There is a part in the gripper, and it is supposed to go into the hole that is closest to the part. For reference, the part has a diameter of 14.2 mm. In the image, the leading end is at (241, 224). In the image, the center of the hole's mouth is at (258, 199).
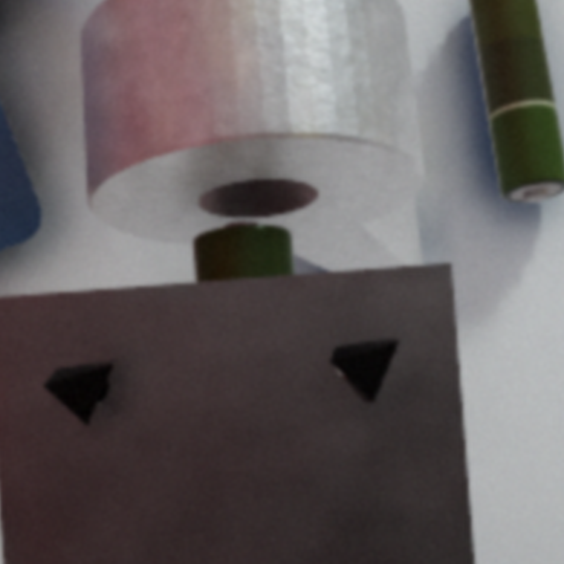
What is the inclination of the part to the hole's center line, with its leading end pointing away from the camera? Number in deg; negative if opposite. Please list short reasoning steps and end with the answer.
If it were straight, the part would be seen about 73° from end-on
It's seen about 79° from end-on
Its rear end leans 79 - 73 = 6° further from the camera, so its leading end points nearer to the camera
So: -6
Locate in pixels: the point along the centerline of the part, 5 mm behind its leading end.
(244, 258)
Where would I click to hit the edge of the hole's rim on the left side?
(197, 204)
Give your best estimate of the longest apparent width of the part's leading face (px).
92
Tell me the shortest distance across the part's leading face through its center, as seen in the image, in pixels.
18
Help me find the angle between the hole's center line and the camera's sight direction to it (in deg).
72
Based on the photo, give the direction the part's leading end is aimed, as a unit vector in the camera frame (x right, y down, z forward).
[-0.09, -0.98, 0.15]
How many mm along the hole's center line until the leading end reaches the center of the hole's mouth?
3.5 mm
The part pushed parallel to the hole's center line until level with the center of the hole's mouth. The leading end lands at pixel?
(239, 201)
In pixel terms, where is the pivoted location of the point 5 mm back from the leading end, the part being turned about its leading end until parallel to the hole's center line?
(243, 257)
